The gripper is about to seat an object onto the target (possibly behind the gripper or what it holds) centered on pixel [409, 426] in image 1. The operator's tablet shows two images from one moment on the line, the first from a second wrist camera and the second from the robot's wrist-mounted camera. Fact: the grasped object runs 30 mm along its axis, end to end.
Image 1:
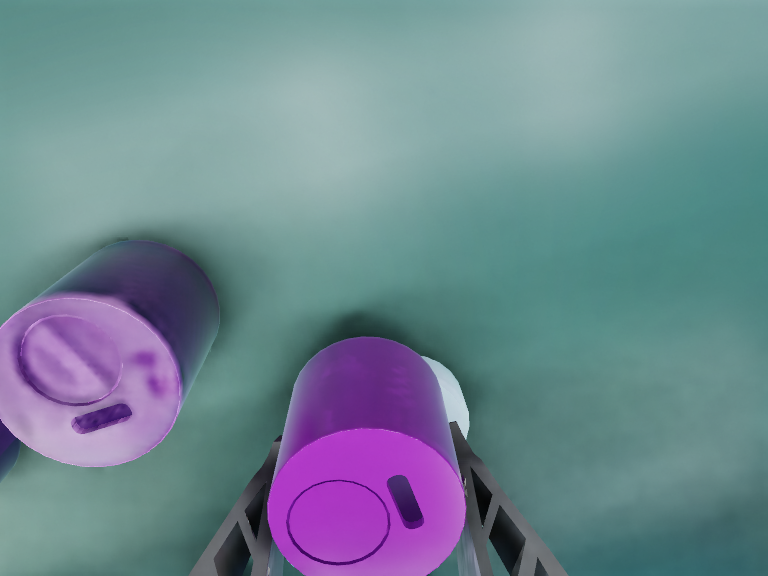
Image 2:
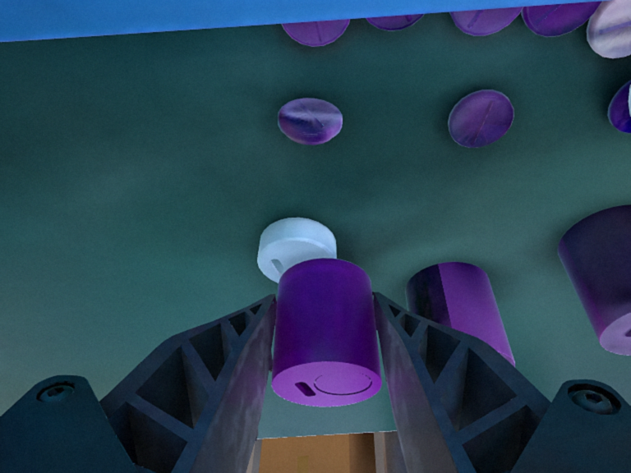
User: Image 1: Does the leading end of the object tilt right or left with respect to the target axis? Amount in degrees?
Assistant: Right, 1°
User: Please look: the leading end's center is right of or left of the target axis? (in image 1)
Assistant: Left
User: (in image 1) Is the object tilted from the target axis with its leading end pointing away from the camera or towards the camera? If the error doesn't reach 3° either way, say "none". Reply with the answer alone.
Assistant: none
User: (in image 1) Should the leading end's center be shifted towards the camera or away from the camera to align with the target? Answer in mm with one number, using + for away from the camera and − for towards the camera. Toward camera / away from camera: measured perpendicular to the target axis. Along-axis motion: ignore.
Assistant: 7
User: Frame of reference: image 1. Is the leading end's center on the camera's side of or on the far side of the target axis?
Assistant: Camera's side
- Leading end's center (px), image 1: (367,404)
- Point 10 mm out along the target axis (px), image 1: (414,457)
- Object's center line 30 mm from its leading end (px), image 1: (367,514)
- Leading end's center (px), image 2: (324,286)
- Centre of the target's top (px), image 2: (296,264)
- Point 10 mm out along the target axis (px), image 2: (294,293)
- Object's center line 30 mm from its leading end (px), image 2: (326,386)
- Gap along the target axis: 3 mm
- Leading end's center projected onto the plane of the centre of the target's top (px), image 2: (324,278)
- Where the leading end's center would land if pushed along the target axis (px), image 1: (366,396)
